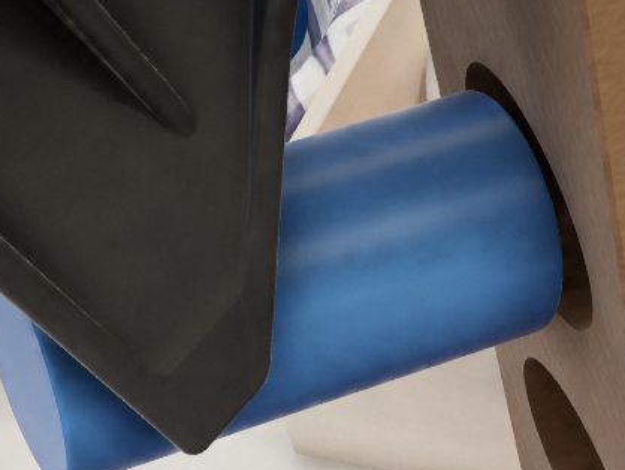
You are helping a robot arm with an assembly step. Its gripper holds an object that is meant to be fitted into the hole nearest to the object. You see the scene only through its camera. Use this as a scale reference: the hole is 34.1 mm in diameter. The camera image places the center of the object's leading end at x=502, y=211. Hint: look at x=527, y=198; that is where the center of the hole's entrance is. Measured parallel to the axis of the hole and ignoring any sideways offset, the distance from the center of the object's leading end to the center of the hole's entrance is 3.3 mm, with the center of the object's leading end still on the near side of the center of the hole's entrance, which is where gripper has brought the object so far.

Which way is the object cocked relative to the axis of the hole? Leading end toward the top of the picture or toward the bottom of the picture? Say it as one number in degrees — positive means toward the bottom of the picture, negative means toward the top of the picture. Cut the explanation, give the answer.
+5
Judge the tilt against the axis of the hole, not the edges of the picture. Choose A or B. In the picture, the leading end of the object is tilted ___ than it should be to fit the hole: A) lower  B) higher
A
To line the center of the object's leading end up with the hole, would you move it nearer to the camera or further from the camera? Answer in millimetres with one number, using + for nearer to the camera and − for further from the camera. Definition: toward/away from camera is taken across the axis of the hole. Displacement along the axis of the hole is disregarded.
0
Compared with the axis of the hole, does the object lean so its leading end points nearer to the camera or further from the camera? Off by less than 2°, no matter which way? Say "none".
Further
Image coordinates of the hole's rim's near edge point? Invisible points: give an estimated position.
x=558, y=184
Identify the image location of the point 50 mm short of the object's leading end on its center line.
x=102, y=336
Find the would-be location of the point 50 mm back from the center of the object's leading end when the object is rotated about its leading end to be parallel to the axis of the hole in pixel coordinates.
x=107, y=380
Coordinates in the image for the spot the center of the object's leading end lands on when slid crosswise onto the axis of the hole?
x=502, y=209
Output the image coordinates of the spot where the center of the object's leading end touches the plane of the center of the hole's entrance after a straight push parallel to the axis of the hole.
x=528, y=200
